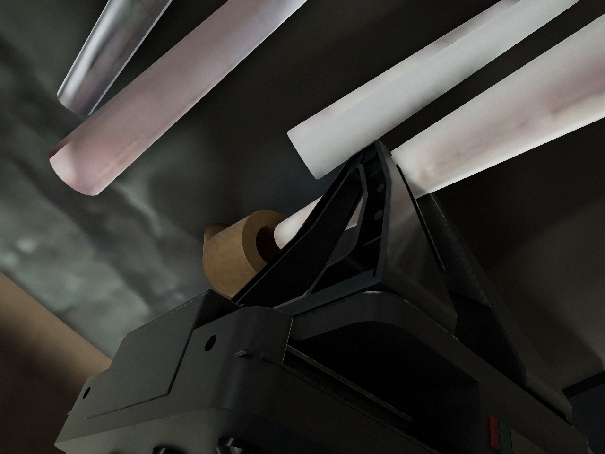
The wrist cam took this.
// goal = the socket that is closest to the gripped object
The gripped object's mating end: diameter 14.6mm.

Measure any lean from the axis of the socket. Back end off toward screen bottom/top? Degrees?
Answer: Toward screen top, 3°
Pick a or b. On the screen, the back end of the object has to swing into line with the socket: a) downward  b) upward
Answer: a
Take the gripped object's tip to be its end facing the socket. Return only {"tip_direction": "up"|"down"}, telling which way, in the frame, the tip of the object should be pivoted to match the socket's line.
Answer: {"tip_direction": "up"}
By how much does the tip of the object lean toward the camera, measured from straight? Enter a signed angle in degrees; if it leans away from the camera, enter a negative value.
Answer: 3°
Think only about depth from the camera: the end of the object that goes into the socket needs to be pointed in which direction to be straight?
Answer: Away from the camera
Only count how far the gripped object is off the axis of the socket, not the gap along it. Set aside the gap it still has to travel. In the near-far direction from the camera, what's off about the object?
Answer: It's too far from the camera.
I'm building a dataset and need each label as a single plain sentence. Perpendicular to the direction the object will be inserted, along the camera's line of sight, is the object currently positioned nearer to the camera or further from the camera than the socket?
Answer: It is positioned further from the camera.
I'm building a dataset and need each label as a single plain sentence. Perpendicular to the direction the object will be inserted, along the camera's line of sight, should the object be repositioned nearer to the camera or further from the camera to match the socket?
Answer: It should be repositioned nearer to the camera.
